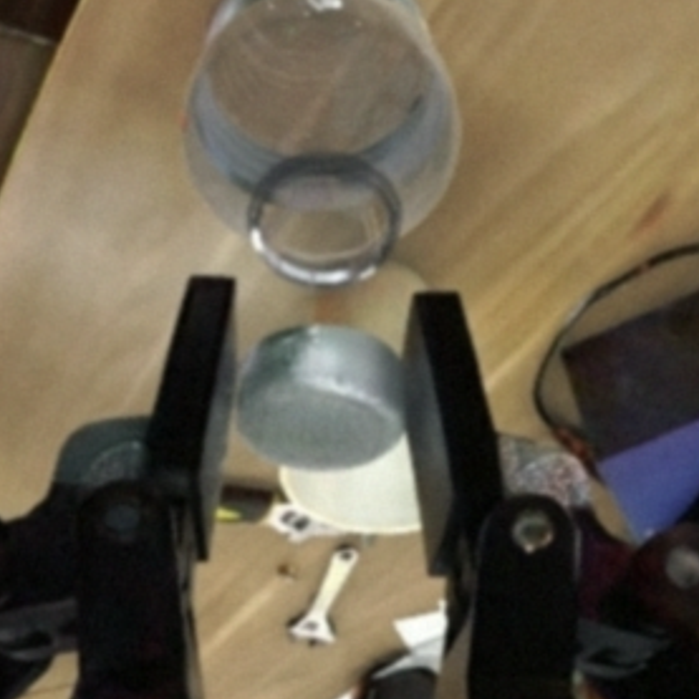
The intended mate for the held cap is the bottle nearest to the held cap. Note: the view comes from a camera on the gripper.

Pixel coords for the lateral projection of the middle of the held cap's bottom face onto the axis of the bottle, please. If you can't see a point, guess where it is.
[324, 356]
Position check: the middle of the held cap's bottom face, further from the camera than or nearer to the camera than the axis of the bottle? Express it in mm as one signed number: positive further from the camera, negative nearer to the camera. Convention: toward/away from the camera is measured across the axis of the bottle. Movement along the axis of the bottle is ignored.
4.1
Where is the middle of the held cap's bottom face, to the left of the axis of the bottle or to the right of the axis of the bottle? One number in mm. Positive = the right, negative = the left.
-0.5
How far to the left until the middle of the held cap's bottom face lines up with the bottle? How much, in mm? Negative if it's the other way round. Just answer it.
-0.5
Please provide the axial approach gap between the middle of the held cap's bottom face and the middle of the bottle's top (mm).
27.7 mm
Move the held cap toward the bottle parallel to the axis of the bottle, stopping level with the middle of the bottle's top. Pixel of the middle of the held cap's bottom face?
[319, 267]
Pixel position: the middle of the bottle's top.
[322, 249]
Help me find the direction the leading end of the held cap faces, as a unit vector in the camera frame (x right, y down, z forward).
[-0.04, -0.83, 0.56]
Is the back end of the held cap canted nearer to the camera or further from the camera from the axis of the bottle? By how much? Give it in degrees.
Further, 11 degrees
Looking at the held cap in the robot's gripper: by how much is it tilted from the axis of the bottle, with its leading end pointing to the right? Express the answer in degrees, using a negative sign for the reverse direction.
1
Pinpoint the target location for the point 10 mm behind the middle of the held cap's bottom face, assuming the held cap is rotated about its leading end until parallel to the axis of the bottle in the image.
[322, 422]
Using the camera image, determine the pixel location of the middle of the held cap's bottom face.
[321, 375]
